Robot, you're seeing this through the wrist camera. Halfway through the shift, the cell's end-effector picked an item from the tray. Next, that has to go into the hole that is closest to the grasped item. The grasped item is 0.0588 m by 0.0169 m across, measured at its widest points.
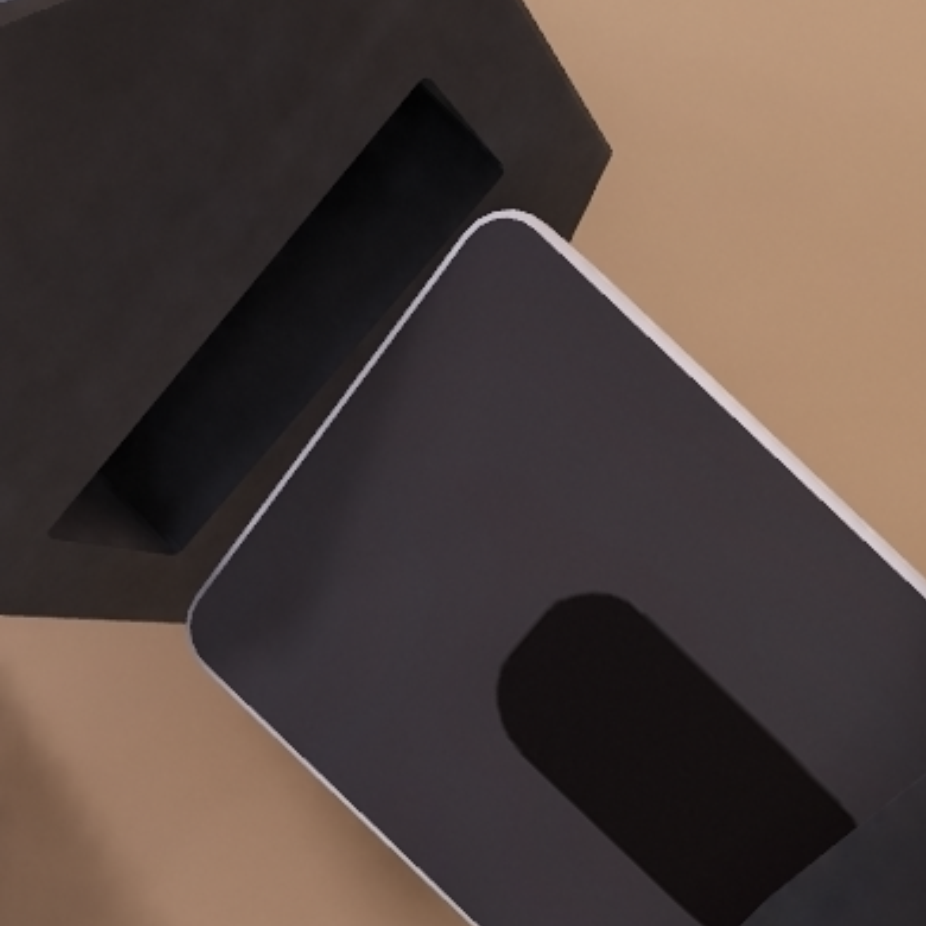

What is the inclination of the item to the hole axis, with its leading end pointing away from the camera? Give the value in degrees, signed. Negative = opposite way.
-3.1
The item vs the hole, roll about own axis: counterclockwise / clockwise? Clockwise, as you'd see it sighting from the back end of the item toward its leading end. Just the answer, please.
counterclockwise
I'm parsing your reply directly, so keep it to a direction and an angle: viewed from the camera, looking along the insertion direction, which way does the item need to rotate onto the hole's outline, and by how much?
clockwise 4.6°
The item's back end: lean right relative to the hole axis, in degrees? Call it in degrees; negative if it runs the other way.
2.5
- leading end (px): (365, 431)
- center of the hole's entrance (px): (285, 345)
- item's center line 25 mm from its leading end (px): (531, 589)
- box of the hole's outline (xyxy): [42, 72, 507, 556]
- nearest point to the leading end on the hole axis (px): (365, 428)
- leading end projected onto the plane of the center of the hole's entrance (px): (285, 348)
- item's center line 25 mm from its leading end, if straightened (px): (521, 594)
